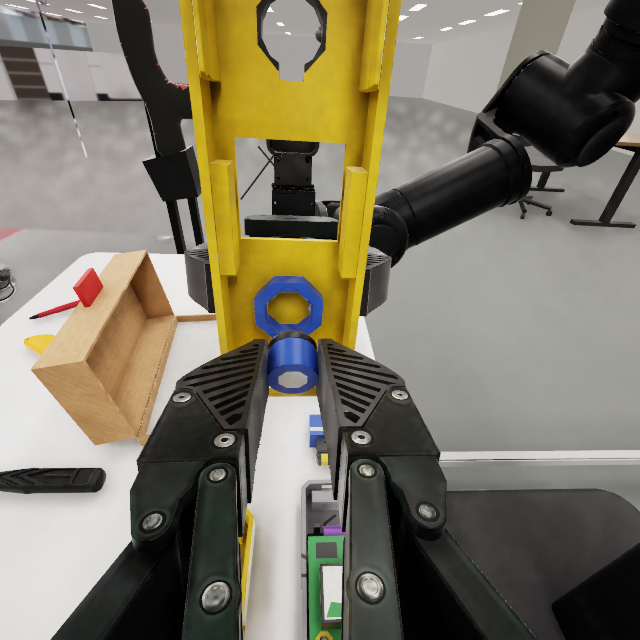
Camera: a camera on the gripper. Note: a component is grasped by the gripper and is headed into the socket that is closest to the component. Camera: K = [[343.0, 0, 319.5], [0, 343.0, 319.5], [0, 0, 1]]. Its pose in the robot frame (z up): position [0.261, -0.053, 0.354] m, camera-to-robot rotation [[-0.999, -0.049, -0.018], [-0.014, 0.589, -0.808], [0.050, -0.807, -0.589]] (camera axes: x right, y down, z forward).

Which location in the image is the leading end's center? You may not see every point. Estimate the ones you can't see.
(292, 344)
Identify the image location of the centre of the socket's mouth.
(288, 313)
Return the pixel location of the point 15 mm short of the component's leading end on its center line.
(292, 371)
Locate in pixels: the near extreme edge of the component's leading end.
(292, 328)
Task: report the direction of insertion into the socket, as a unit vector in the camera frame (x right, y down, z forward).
[-0.07, -0.52, 0.85]
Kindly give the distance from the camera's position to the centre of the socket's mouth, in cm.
18.3 cm
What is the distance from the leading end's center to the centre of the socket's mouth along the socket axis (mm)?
29.5 mm
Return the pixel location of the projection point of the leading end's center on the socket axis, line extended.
(288, 345)
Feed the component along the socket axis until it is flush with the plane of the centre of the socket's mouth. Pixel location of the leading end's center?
(292, 312)
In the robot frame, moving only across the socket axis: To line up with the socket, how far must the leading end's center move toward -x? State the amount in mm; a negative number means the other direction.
-2.0
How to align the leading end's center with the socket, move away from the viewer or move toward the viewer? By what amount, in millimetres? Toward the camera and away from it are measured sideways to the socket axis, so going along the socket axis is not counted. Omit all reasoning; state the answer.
away, 0.7 mm
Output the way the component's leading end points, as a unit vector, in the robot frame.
[0.08, -0.98, 0.17]
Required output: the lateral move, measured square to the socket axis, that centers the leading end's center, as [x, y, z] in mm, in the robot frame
[2.0, 0.2, -0.6]
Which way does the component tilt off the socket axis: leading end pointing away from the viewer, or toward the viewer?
toward
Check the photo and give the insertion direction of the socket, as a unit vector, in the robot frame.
[0.08, -0.99, -0.09]
